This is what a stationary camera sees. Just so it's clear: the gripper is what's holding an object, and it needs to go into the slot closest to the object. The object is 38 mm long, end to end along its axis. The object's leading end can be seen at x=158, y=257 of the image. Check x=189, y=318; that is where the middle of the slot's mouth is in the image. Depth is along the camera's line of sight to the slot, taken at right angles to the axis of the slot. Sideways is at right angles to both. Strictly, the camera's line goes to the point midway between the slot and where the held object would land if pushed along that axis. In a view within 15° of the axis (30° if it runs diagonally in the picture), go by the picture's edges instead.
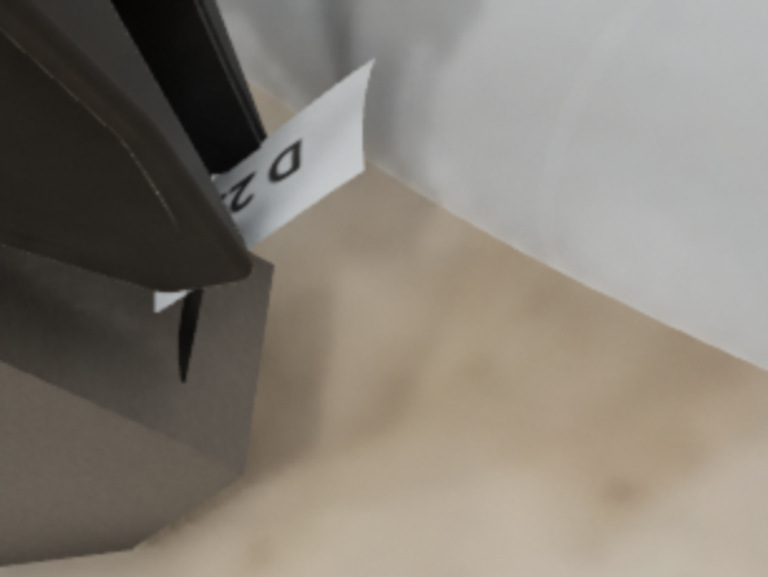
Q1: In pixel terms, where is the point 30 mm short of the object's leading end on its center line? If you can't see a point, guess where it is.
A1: x=318, y=142

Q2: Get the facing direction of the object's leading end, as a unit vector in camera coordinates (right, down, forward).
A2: [-0.70, 0.33, 0.64]

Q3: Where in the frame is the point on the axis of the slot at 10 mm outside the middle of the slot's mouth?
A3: x=231, y=283

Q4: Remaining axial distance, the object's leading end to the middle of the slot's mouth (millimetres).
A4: 2.5 mm

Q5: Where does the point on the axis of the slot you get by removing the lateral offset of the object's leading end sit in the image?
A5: x=199, y=310

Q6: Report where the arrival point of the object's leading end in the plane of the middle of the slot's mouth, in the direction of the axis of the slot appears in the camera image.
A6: x=147, y=267

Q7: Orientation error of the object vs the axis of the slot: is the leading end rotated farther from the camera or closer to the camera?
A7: Closer

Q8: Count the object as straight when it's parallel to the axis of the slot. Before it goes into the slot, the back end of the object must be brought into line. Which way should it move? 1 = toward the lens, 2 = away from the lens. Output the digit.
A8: 1

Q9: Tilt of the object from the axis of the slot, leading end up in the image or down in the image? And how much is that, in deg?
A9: Up, 5°

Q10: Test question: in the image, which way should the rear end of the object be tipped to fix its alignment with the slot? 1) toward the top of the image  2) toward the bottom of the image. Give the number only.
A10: 1

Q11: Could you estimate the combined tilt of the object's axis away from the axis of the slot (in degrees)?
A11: 7°
